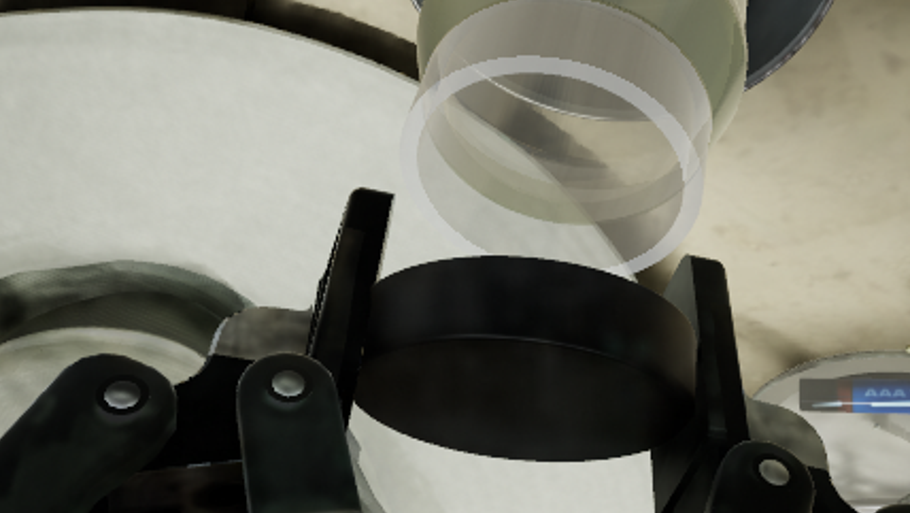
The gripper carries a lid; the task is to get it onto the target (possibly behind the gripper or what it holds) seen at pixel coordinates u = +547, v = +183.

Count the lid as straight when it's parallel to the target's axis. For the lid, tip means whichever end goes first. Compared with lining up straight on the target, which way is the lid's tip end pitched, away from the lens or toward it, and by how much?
Toward the lens, 11°

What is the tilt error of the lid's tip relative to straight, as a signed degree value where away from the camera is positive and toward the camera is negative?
-11°

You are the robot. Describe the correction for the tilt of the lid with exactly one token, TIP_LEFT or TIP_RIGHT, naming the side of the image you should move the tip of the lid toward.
TIP_RIGHT

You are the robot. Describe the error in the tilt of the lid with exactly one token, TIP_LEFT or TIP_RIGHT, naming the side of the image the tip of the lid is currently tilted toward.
TIP_LEFT

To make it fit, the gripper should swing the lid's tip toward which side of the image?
Right

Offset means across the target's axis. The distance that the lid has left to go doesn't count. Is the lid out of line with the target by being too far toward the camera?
No

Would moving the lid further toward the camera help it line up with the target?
Yes

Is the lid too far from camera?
Yes
